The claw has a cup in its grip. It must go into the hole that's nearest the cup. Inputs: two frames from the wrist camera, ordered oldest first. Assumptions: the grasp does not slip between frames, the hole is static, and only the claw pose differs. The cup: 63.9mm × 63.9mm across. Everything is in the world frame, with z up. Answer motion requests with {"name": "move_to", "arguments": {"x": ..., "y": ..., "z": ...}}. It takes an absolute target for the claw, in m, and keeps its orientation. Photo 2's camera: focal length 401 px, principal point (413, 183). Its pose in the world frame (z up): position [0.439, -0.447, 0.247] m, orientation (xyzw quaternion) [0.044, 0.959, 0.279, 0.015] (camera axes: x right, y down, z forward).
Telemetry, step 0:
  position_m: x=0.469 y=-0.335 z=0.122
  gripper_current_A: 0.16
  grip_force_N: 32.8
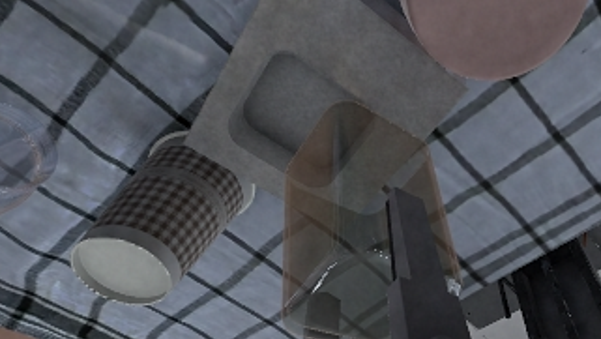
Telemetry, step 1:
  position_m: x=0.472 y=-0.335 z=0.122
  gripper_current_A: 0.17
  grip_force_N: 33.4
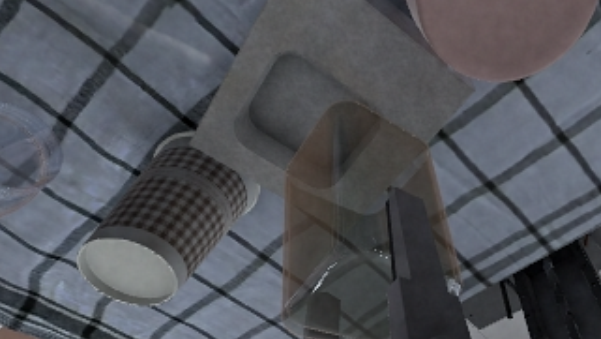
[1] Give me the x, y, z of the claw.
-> x=0.472 y=-0.335 z=0.122
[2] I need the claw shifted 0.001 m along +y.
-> {"name": "move_to", "arguments": {"x": 0.472, "y": -0.334, "z": 0.122}}
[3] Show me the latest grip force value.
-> 33.4 N
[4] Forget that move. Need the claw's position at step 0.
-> x=0.469 y=-0.335 z=0.122
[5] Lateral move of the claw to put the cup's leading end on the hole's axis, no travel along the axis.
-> {"name": "move_to", "arguments": {"x": 0.498, "y": -0.356, "z": 0.122}}
